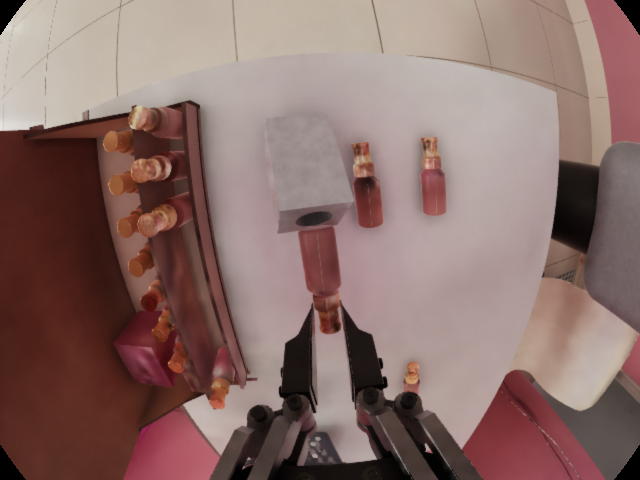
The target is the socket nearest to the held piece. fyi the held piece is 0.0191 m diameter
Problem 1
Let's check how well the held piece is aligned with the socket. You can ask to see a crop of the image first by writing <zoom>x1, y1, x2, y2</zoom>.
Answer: <zoom>230, 130, 460, 360</zoom>
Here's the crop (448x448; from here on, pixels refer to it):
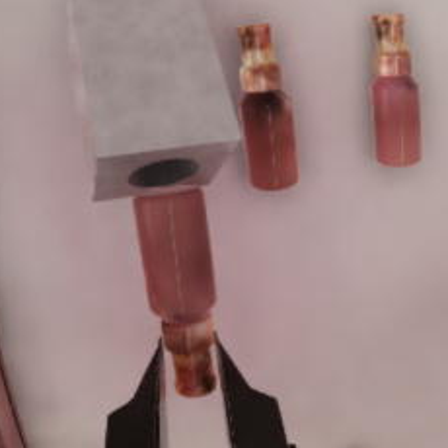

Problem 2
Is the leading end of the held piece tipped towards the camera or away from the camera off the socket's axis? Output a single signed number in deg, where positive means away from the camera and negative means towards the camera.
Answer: -25

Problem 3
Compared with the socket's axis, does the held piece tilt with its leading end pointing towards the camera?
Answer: Yes

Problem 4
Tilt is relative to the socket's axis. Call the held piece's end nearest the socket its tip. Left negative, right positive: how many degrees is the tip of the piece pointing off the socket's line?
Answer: 4°

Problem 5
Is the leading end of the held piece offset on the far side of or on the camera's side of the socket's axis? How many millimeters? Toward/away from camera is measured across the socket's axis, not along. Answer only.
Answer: Camera's side, 4 mm

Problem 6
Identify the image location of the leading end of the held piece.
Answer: x=166, y=189

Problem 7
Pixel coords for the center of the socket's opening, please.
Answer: x=163, y=173

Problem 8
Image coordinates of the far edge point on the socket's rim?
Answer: x=166, y=185

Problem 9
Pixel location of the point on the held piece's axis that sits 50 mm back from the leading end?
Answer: x=192, y=362

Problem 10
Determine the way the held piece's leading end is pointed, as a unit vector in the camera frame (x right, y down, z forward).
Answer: [-0.14, -0.97, -0.19]

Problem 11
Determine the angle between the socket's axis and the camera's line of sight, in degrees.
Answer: 71°

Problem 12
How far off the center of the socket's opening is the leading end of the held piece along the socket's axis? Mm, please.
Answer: 6 mm

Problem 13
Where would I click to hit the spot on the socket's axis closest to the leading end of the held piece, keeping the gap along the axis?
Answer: x=168, y=194
